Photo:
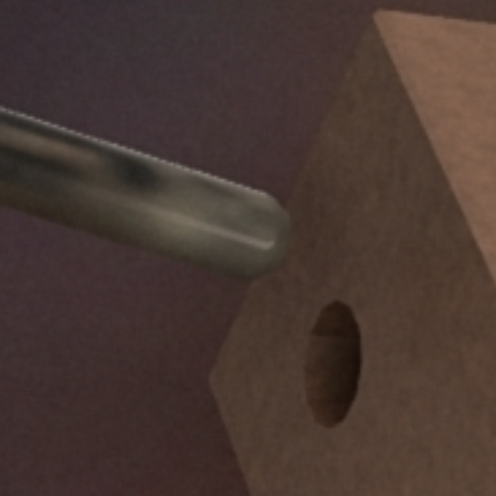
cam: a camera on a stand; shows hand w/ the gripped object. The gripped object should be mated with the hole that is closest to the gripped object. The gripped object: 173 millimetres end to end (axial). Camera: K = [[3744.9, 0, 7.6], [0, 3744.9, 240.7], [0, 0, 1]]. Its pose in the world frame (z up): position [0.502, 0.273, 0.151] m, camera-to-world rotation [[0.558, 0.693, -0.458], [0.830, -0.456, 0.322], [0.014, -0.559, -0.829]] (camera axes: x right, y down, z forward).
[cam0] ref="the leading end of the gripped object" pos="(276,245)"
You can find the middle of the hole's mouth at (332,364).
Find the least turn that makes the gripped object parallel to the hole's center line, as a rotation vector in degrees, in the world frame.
[4, 3, 12]
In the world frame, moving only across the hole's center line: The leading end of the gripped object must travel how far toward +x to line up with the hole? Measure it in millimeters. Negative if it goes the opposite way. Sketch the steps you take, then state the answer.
Move toward the bottom of the picture ≈ 9.5 mm, along [0.64, -0.53, -0.55]
Move away from the viewer ≈ 6.6 mm, along [-0.64, 0.02, -0.77]
x: 9.5 × 0.64 + 6.6 × -0.64 = 1.9 mm
Answer: 1.9
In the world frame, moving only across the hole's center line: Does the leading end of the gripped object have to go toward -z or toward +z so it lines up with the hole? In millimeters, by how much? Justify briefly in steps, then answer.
Move toward the bottom of the picture ≈ 9.5 mm, along [0.64, -0.53, -0.55]
Move away from the viewer ≈ 6.6 mm, along [-0.64, 0.02, -0.77]
z: 9.5 × -0.55 + 6.6 × -0.77 = -10.3 mm
Answer: -z, 10.3 mm
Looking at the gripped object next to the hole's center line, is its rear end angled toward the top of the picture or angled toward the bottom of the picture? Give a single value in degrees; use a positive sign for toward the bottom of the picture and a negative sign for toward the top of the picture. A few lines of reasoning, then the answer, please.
Leading end at (276,245)
20 mm back along its center line: (54,174)
If it were straight, that would be at (53,222)
The difference has a component of 49.1 px toward the top of the picture
At about 12.3 px/mm, that's 49.1 / 12.3 = 4.0 mm
Its rear end leans asin(4.0 / 20) = 12° that way, so its leading end points toward the bottom of the picture
Answer: -12
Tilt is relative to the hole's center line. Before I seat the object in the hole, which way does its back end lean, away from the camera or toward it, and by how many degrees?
Away from the camera, by 6 degrees.
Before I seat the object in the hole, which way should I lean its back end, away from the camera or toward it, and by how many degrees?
Toward the camera, by 6 degrees.
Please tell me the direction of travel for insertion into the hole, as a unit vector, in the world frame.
[0.42, 0.85, -0.33]
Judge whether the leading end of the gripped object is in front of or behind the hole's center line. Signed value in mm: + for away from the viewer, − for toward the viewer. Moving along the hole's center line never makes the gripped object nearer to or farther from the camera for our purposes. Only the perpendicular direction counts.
-6.6
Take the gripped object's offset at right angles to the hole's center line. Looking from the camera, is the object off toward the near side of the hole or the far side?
Near side
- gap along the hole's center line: 9.3 mm
